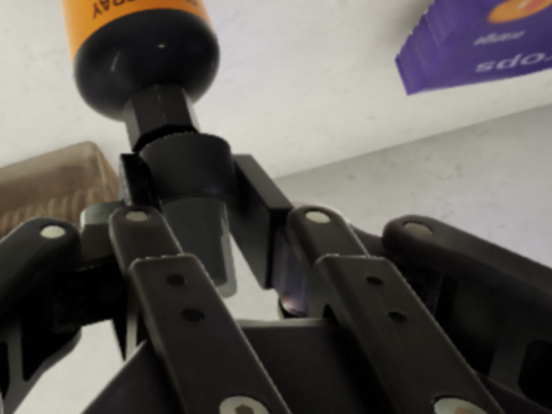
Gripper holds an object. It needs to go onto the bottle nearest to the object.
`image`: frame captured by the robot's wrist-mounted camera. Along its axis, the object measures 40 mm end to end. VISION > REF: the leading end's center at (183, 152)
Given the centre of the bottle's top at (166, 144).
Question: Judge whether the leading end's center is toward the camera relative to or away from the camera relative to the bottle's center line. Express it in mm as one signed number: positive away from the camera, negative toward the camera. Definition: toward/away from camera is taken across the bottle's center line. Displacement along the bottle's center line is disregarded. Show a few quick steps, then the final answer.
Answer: Leading end at (183, 152), bottle at (166, 144)
Gap along the axis ≈ 3.0 mm
Pushed straight on, it lands at (181, 143)
Its miss has a component of 3.3 px away from the camera
Scale that way ≈ 1.76 px/mm
Offset = 3.3 / 1.76 = 1.9 mm
Final answer: 1.9
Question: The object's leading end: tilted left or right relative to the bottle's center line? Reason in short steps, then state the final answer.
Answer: Leading end at (183, 152)
30 mm back along its center line: (198, 256)
If it were straight, that would be at (212, 251)
The difference has a component of 14.8 px left
At about 3.93 px/mm, that's 14.8 / 3.93 = 3.8 mm
Its rear end leans asin(3.8 / 30) = 7° that way, so its leading end points right
Final answer: Right
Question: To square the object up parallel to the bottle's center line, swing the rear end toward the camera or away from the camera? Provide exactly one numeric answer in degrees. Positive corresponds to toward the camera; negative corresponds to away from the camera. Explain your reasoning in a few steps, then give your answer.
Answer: If it were straight, the object would be seen about 61° from end-on
It's seen about 65° from end-on
Its rear end leans 65 - 61 = 4° away from the camera, so its leading end points toward the camera
Final answer: 4
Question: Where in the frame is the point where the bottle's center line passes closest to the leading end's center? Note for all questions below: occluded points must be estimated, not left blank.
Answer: (169, 153)
